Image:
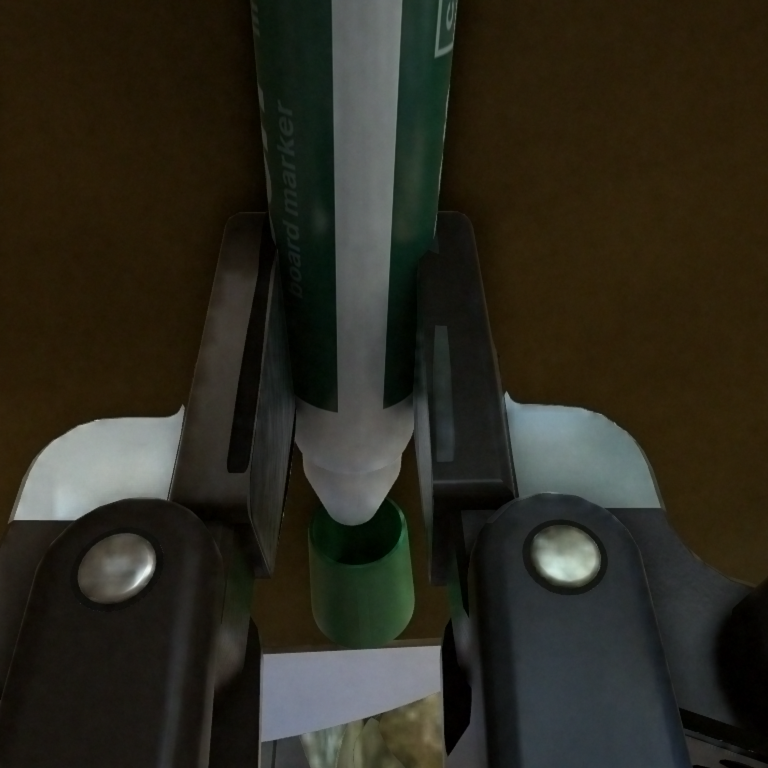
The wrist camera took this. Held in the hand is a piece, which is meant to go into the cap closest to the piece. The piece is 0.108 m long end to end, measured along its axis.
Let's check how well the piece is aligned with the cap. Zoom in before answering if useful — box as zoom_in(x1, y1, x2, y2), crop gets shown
zoom_in(130, 230, 540, 640)
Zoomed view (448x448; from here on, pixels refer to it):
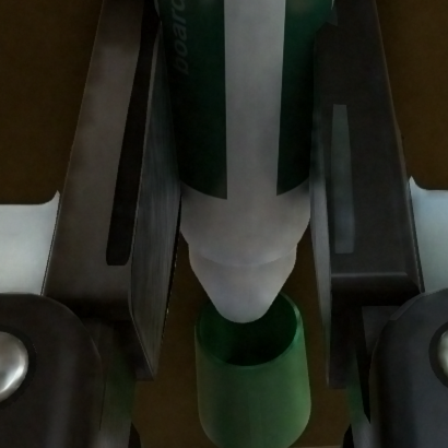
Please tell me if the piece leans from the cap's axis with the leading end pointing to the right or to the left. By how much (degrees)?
left, 3°
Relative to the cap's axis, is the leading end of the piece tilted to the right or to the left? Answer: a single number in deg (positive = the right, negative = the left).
-3
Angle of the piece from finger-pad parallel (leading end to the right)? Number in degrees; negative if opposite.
-1
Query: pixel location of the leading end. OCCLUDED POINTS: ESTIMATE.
[242, 300]
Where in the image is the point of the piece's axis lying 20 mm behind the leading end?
[243, 199]
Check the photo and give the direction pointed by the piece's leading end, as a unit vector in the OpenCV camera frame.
[-0.04, 0.76, 0.65]
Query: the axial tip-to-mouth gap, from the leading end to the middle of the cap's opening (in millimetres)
5.4 mm
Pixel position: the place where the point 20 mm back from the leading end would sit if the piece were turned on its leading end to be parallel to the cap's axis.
[234, 200]
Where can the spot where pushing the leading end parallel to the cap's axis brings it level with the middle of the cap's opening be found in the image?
[244, 323]
